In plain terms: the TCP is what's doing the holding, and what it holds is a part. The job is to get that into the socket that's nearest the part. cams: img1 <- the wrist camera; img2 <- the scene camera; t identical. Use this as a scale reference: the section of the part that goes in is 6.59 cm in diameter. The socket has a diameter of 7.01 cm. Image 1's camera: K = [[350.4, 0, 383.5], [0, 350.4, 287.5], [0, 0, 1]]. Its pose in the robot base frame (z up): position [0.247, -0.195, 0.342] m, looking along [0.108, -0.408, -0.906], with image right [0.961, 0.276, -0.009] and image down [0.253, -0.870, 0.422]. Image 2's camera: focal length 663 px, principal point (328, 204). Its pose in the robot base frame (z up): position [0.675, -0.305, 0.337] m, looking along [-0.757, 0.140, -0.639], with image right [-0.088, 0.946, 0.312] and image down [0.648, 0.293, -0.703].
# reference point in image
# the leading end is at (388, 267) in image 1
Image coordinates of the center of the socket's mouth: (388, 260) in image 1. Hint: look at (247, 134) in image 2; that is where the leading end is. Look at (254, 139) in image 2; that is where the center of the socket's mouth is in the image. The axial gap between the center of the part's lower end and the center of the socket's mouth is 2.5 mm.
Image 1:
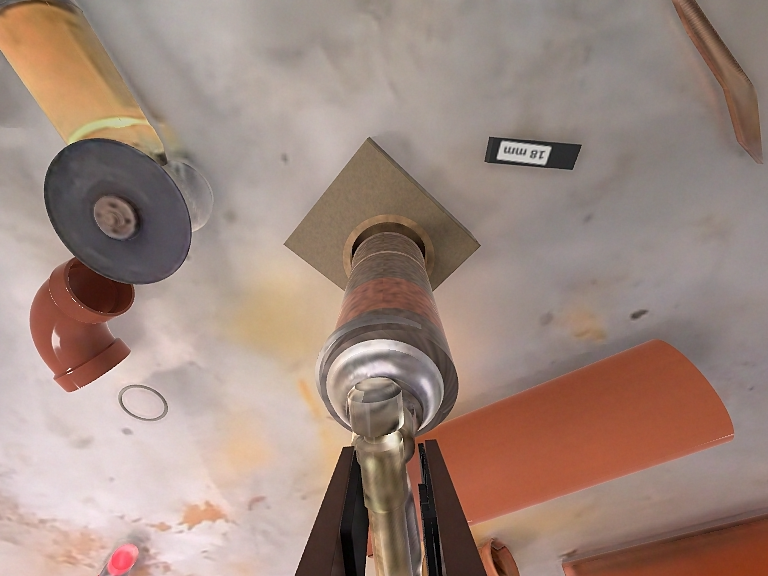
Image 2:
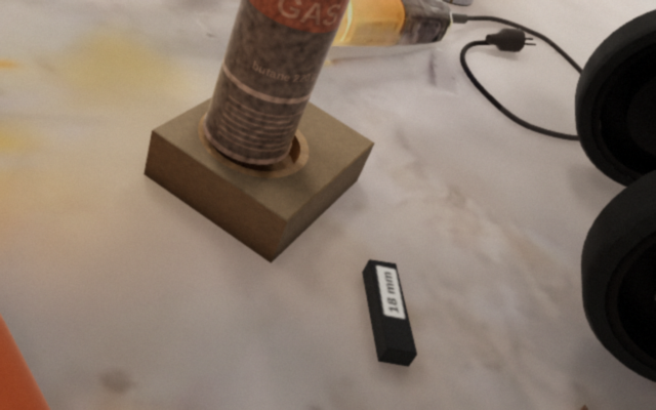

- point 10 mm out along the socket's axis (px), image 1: (388, 263)

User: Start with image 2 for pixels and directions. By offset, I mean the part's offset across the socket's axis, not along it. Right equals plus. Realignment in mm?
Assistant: 6.0 mm

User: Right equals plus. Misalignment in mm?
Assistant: -6.0 mm
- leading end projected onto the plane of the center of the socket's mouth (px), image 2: (246, 137)
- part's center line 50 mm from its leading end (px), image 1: (388, 288)
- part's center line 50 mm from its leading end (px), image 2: (266, 79)

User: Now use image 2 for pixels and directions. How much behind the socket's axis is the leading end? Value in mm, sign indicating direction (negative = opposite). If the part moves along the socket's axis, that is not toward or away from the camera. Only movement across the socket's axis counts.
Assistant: -1.4
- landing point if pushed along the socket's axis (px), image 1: (388, 266)

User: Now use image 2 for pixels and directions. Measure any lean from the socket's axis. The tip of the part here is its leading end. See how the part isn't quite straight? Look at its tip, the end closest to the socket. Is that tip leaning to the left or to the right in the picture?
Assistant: Left

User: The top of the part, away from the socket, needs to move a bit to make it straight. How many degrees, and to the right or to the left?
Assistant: 2° to the left
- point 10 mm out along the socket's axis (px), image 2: (258, 128)

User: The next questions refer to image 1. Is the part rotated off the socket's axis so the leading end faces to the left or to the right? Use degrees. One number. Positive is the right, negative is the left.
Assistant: 0
